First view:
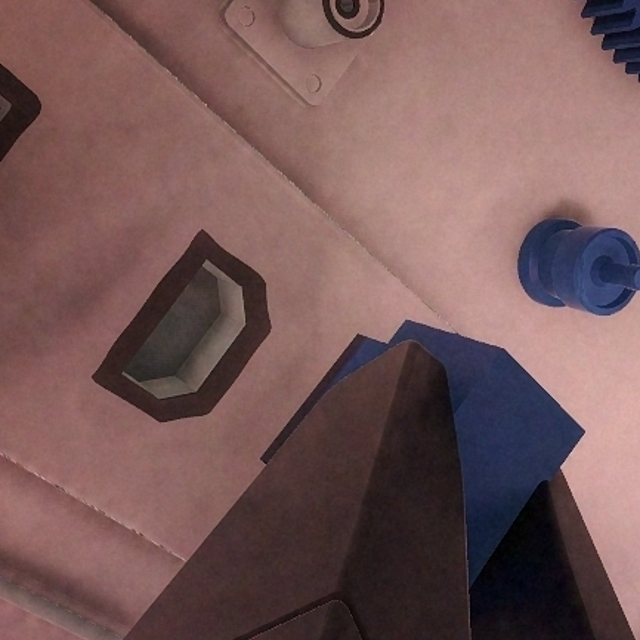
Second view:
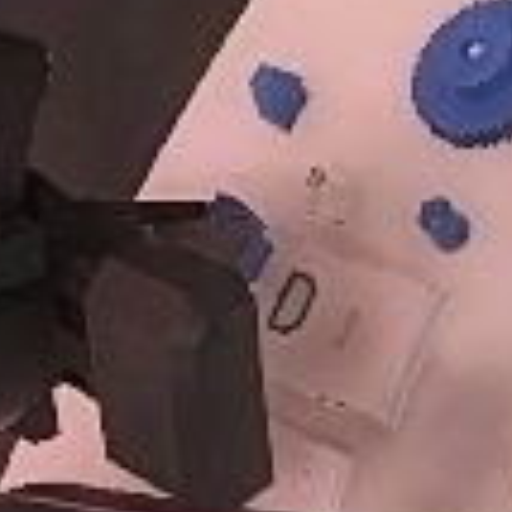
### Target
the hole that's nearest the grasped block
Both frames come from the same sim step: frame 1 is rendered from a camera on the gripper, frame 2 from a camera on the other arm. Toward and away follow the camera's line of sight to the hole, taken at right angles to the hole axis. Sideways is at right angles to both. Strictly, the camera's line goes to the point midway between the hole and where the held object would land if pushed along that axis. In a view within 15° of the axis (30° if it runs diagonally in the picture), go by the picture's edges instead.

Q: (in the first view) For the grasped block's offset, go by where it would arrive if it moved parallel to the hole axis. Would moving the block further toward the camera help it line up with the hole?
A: Yes
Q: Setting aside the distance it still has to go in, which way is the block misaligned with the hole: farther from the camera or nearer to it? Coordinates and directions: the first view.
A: Farther
